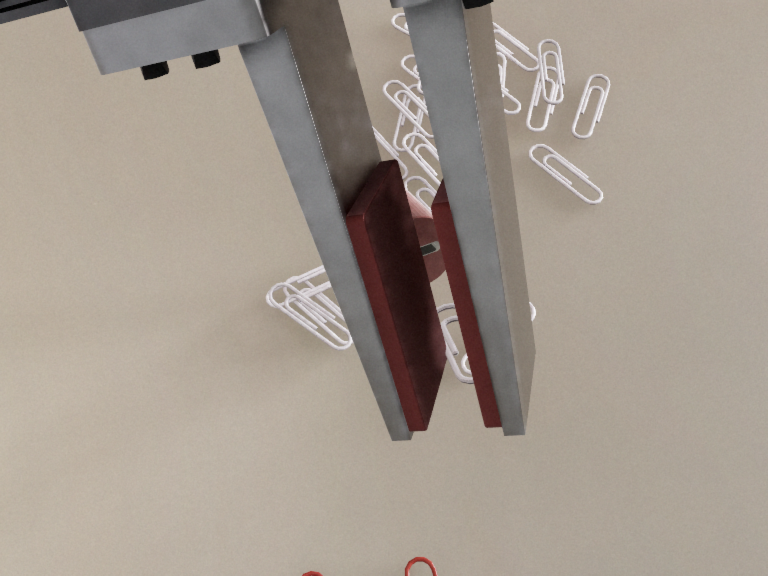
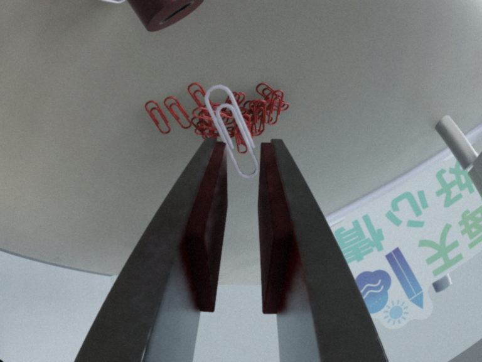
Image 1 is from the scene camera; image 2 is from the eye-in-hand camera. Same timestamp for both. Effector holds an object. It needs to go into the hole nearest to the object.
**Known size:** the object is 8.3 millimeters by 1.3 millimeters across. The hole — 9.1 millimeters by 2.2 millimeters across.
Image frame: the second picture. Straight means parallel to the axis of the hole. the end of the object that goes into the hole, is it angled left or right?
right

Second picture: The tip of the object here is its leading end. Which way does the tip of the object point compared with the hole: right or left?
Right

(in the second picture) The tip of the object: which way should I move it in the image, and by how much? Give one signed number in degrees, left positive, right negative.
7°

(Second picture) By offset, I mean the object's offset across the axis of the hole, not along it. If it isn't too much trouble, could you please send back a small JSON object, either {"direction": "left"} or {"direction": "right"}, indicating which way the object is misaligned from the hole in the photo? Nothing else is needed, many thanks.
{"direction": "left"}

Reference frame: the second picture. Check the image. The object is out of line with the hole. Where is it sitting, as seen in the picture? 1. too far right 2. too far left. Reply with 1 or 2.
2

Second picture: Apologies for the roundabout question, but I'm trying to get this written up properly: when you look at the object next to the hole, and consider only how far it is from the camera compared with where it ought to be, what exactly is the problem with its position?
It's too far from the camera

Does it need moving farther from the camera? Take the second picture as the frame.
No.
